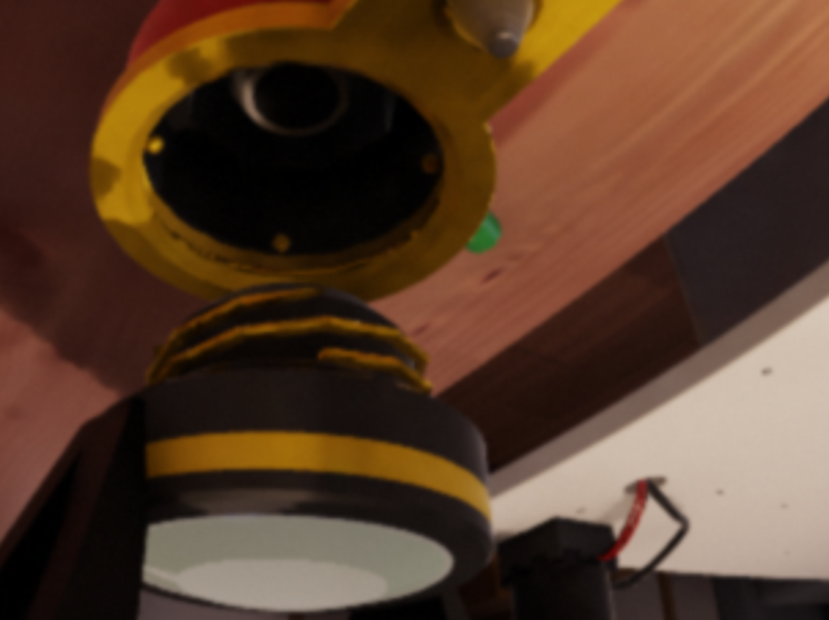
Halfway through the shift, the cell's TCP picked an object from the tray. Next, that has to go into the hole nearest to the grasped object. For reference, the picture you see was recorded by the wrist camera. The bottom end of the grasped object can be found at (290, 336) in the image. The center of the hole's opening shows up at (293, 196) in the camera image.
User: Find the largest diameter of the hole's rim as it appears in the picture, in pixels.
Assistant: 332
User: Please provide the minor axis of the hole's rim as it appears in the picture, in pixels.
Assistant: 228
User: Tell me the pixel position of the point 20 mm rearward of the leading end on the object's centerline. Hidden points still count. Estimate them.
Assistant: (286, 462)
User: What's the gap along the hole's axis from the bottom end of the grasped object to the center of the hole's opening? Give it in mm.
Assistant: 8.1 mm
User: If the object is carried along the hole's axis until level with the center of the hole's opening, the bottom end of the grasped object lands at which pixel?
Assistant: (291, 291)
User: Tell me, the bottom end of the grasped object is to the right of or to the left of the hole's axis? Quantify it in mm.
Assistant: 0.2 mm left
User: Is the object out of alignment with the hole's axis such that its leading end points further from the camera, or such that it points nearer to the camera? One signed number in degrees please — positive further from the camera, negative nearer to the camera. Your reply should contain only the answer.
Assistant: -0.4
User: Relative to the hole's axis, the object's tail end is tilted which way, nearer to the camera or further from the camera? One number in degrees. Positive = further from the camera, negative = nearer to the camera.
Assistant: 0.4
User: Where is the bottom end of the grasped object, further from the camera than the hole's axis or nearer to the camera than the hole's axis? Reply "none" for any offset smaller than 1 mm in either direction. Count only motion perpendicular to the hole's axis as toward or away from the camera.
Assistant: Further
